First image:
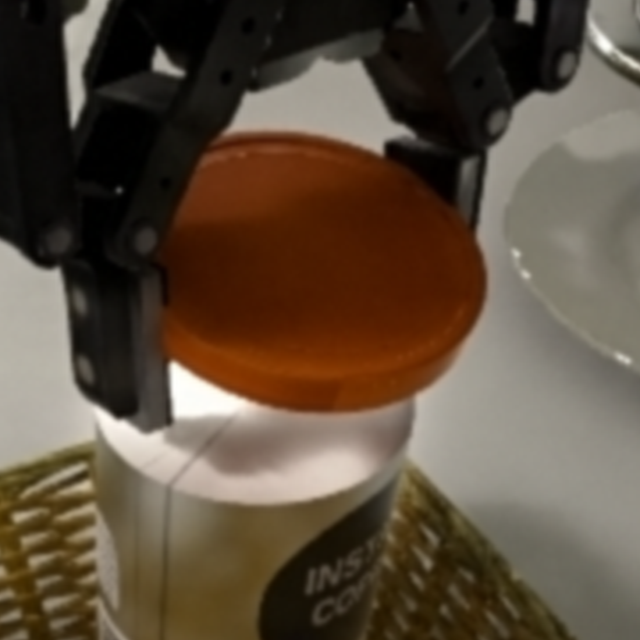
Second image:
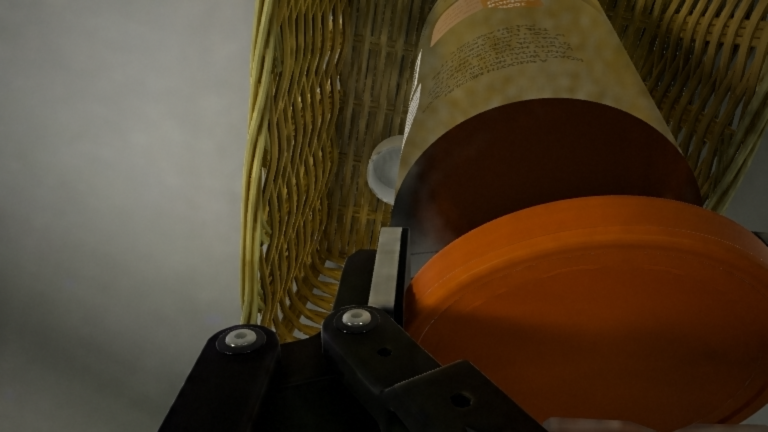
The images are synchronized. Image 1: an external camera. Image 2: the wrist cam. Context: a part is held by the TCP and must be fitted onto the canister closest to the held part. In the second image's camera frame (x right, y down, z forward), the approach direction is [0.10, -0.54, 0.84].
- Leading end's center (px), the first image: (292, 281)
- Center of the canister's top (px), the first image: (252, 396)
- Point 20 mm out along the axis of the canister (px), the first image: (259, 323)
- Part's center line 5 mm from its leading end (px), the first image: (298, 263)
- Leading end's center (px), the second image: (582, 333)
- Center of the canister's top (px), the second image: (541, 239)
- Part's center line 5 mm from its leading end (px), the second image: (586, 353)
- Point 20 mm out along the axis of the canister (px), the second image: (550, 293)
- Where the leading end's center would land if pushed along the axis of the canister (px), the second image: (565, 249)
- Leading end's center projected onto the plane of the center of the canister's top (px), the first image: (278, 393)
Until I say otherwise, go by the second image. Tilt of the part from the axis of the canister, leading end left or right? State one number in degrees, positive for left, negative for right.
0
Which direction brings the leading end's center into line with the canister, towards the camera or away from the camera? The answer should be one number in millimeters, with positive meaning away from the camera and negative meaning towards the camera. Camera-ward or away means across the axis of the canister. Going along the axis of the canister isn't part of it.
-4
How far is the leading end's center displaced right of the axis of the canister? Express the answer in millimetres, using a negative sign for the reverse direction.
+5
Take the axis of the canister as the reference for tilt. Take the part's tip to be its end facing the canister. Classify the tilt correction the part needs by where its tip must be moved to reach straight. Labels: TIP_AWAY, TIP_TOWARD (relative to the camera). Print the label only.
TIP_AWAY
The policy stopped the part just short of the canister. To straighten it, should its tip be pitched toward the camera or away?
Its tip should be pitched away from the camera.
